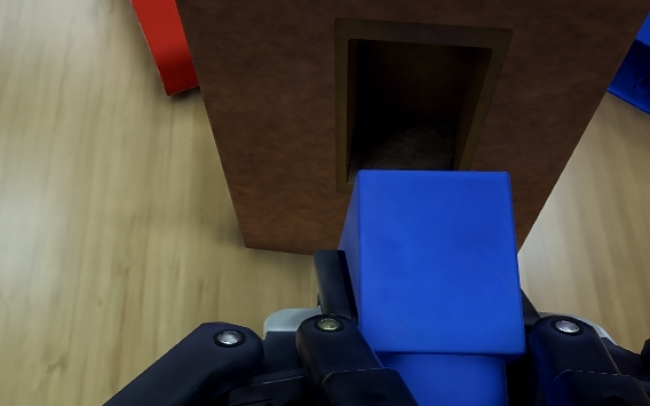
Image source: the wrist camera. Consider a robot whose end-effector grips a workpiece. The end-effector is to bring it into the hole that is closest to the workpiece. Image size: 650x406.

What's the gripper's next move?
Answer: Tilt the workpiece's tail end 8° left and 7° toward the camera, pivoting on its leading end. Twist it 5° counterclockwise, as seen from its tail end. Move the workpiece 2.7 mm left and 0.7 mm away from the camera. Then slide it straight in.
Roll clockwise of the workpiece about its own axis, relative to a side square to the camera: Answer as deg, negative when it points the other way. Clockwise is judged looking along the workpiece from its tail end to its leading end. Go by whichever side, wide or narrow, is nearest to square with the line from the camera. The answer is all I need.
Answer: 11
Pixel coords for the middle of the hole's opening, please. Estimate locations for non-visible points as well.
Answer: (407, 127)
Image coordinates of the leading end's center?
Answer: (406, 225)
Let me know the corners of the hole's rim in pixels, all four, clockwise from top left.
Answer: (347, 38), (493, 48), (451, 194), (345, 183)
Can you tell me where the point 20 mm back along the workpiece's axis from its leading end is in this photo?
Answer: (410, 303)
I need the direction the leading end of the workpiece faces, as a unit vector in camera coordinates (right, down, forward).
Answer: [0.02, -0.95, 0.32]
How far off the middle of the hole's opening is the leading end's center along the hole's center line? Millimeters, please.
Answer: 29.8 mm
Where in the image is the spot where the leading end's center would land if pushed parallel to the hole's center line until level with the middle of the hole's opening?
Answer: (417, 126)
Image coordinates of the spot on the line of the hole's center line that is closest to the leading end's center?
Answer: (396, 225)
